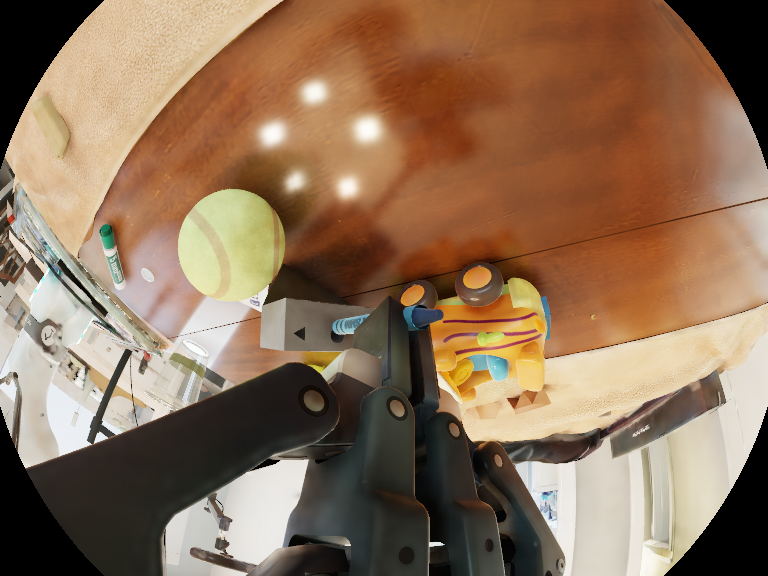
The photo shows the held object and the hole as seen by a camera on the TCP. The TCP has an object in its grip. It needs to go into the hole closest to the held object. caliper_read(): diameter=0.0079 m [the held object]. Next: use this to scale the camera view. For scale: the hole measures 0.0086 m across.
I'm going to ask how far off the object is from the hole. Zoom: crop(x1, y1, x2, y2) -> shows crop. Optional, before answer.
crop(310, 250, 410, 350)
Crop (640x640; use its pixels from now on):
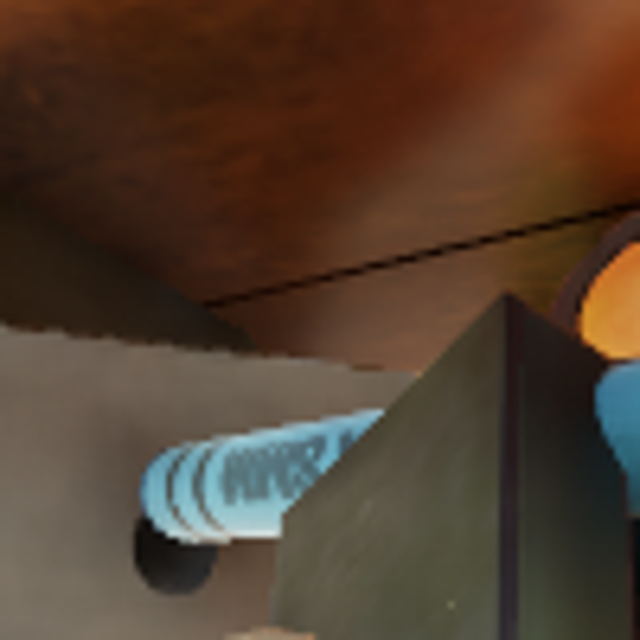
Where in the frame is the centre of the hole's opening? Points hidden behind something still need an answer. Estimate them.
[175, 546]
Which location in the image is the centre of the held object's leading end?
[180, 493]
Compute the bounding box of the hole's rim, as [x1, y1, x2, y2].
[132, 496, 217, 596]
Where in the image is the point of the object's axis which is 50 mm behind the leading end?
[474, 460]
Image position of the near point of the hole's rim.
[131, 548]
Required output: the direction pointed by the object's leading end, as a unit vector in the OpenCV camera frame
[-0.50, 0.17, 0.85]
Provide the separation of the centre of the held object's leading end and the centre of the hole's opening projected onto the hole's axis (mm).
3.5 mm
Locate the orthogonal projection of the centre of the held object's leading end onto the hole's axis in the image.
[196, 546]
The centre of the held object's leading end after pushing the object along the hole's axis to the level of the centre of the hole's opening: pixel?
[158, 495]
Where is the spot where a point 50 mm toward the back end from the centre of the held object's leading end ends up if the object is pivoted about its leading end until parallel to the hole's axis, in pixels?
[599, 461]
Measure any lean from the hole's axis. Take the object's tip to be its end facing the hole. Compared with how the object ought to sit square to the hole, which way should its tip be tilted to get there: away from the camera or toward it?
Toward it
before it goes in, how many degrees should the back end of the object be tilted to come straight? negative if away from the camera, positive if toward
-11°
